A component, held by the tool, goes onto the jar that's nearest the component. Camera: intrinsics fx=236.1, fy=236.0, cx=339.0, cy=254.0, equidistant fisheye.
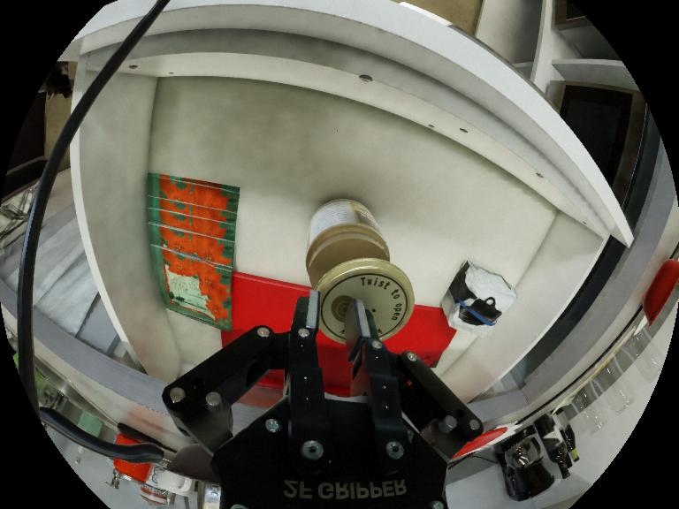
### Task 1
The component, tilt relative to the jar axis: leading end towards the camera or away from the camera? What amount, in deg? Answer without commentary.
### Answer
Away, 6°
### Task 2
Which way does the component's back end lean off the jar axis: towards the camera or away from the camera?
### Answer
Towards
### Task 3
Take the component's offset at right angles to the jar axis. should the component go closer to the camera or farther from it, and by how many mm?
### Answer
closer to the camera, 4.4 mm
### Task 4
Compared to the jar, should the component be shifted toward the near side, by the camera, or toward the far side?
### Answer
Toward the near side, 4.4 mm.
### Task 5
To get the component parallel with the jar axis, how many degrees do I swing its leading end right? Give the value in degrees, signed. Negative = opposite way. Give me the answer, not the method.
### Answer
0
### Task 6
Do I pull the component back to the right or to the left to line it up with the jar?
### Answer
left
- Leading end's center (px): (363, 303)
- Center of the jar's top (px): (350, 275)
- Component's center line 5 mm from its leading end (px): (364, 308)
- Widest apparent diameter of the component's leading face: 102 px
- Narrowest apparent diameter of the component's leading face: 80 px
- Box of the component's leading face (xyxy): [311, 257, 412, 339]
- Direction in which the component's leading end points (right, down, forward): [-0.05, -0.43, 0.90]
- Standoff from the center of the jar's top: 30.1 mm
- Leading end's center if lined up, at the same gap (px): (355, 300)
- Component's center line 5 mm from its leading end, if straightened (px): (364, 308)
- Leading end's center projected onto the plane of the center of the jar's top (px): (357, 278)
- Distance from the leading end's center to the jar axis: 6.8 mm
